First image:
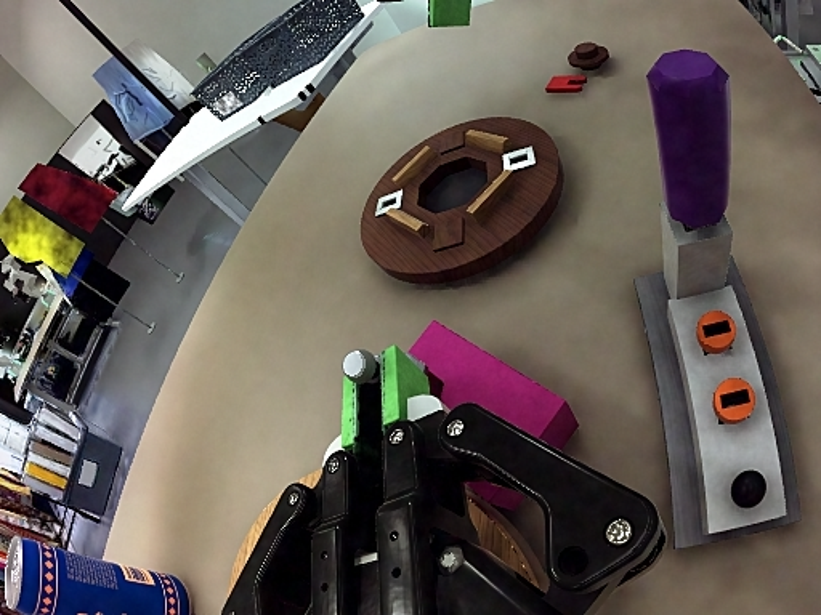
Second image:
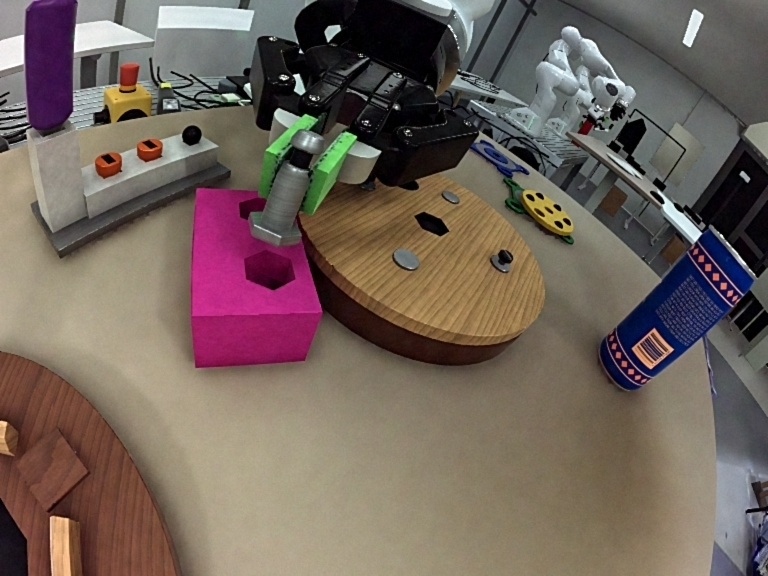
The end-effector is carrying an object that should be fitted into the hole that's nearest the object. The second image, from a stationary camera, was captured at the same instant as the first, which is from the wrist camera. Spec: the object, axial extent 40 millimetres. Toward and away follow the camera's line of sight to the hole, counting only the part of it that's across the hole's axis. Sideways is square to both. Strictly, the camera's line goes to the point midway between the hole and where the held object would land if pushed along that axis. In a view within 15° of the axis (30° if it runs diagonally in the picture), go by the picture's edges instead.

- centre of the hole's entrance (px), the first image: x=422, y=393
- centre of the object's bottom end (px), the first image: x=408, y=379
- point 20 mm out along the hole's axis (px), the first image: x=399, y=376
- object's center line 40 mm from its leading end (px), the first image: x=353, y=364
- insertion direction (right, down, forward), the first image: [0.49, 0.51, 0.71]
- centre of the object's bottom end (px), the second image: x=272, y=234
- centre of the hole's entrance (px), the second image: x=269, y=268
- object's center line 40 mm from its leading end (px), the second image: x=311, y=133
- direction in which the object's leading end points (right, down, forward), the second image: [-0.43, 0.80, 0.42]
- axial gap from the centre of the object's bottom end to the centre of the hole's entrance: 16 mm
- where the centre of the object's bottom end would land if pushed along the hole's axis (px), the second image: x=265, y=265
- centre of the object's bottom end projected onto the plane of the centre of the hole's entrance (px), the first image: x=426, y=392

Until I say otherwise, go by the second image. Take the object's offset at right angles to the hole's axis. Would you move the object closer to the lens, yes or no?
Yes

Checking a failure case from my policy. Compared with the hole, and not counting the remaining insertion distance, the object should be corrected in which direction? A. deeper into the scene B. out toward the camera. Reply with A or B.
B

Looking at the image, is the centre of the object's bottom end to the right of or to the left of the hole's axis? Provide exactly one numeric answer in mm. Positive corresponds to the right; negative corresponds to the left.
-2

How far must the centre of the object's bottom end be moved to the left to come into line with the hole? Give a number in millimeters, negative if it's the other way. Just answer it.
-2

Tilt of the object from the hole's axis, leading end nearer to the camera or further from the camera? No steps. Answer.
nearer

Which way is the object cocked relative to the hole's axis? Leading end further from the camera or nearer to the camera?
nearer

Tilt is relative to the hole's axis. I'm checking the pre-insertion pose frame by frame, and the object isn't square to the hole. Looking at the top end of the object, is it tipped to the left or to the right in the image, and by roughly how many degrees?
To the right, about 7°

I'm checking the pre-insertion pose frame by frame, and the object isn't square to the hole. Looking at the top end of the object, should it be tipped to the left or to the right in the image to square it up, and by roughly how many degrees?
To the left, about 7°
